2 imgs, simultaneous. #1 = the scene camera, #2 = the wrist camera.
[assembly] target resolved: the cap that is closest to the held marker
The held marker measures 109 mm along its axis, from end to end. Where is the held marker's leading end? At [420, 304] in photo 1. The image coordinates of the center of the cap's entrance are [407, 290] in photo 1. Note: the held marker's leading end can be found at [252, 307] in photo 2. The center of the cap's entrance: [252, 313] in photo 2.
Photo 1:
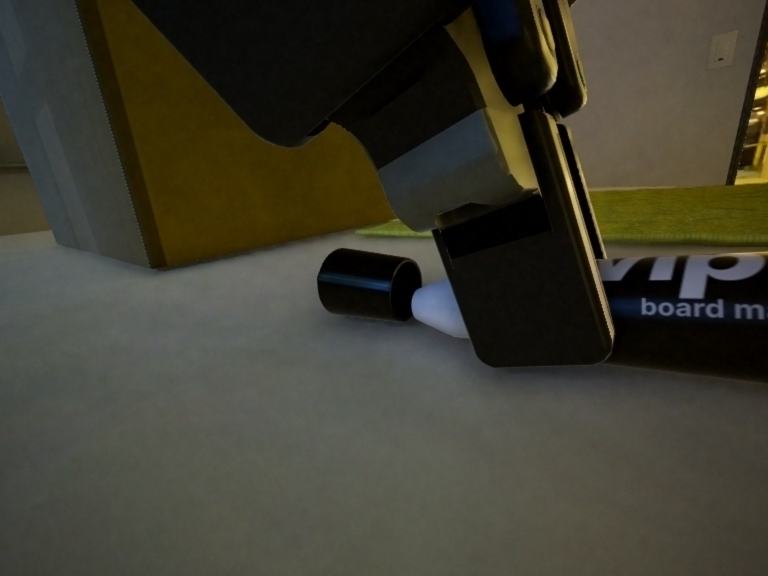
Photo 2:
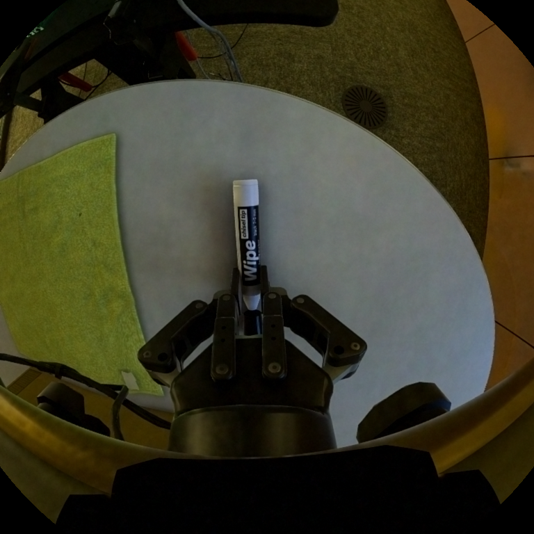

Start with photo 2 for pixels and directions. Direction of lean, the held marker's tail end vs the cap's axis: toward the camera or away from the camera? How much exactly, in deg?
Toward, 7°
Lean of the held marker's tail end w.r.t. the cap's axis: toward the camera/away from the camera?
Toward
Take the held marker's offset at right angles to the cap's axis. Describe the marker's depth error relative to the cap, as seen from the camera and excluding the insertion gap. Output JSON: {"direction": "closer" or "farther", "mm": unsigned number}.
{"direction": "farther", "mm": 3.2}
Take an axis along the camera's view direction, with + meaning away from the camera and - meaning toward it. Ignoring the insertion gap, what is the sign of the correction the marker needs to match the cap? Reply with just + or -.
-
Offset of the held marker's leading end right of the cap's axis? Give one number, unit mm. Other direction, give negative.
+0.4
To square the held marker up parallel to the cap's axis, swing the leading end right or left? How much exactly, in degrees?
0°
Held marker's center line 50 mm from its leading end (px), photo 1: [696, 314]
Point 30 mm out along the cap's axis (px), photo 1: [534, 307]
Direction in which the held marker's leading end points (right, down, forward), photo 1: [-0.79, 0.00, 0.62]
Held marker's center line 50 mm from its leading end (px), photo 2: [249, 254]
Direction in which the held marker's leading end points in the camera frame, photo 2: [0.03, 0.93, 0.37]
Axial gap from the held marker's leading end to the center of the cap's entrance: 3.7 mm
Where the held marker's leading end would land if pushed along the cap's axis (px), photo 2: [252, 311]
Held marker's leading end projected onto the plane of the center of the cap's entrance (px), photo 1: [407, 302]
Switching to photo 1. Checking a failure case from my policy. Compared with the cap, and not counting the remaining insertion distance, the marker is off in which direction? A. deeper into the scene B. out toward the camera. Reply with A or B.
A
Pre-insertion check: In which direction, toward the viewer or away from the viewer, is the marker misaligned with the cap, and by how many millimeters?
Away from the viewer, 1.1 mm
